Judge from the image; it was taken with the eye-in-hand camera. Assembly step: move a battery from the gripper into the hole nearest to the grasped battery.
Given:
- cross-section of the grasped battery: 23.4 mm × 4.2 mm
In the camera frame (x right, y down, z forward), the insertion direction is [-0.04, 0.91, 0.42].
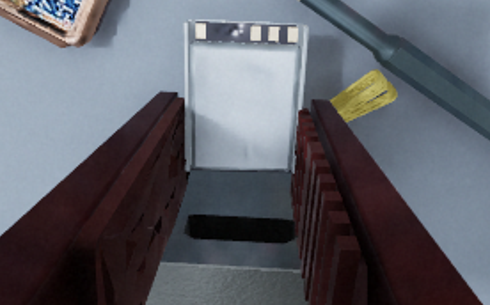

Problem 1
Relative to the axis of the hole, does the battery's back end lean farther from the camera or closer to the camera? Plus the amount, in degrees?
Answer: farther, 8.6°
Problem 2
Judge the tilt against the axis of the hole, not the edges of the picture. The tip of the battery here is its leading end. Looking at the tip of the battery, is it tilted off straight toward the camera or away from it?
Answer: Toward
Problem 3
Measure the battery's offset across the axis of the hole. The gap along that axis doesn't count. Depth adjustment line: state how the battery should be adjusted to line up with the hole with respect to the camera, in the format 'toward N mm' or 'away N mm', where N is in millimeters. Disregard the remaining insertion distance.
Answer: away 4.8 mm
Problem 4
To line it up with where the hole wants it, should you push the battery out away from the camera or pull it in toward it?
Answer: Push out
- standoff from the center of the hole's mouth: 21.0 mm
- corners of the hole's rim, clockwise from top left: [188, 213], [293, 219], [296, 244], [181, 238]
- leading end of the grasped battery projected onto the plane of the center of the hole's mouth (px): [239, 243]
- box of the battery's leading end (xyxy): [184, 165, 297, 176]
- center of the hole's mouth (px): [240, 228]
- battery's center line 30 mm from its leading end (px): [246, 27]
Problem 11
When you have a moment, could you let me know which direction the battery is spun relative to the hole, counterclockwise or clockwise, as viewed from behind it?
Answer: Counterclockwise
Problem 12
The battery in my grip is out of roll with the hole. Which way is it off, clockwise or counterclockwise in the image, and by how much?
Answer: Counterclockwise, by 3.2°.
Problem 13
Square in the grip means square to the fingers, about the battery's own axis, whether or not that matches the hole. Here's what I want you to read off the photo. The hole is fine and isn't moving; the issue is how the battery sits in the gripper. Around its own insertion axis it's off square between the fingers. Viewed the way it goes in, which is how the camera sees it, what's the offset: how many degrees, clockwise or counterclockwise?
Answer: 2.5 degrees counterclockwise
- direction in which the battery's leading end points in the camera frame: [-0.04, 0.96, 0.28]
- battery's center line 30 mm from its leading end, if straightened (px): [245, 31]
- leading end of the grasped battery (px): [241, 170]
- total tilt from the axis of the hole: 8.6°
